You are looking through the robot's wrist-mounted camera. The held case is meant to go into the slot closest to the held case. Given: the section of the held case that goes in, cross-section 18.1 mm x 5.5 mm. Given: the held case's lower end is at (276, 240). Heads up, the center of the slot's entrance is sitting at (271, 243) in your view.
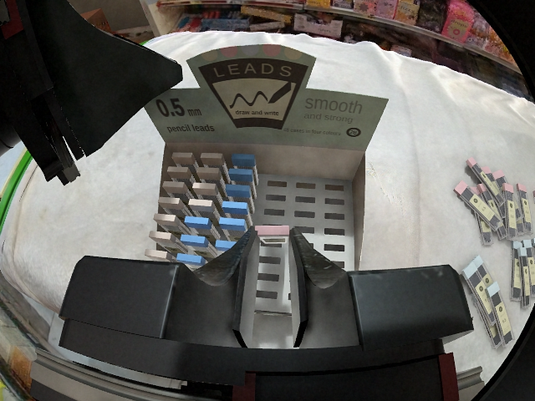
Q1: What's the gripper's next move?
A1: Tilt the held case's rear end 13° away from the viewer, pivoting on its leading end. Turn it 5° clockwise, as seen from its rear end. Shift the held case 4.1 mm to the left. Then guide it straight in.

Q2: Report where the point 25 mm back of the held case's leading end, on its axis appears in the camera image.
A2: (275, 237)

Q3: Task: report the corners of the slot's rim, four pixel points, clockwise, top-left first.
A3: (260, 239), (282, 241), (281, 247), (260, 246)

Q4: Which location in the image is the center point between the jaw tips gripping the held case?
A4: (272, 225)

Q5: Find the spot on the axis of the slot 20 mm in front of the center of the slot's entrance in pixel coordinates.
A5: (270, 235)

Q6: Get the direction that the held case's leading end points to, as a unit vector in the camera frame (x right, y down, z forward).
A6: [0.06, 0.22, 0.97]

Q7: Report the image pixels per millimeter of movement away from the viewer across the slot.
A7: 1.2

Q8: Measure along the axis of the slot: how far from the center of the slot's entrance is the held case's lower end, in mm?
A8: Unclear from this far: roughly 0 to 21 mm. A closer look would help.

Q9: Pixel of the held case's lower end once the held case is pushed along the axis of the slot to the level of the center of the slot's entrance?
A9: (276, 243)

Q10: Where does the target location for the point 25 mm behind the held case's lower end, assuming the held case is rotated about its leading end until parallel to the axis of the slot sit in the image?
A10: (275, 229)
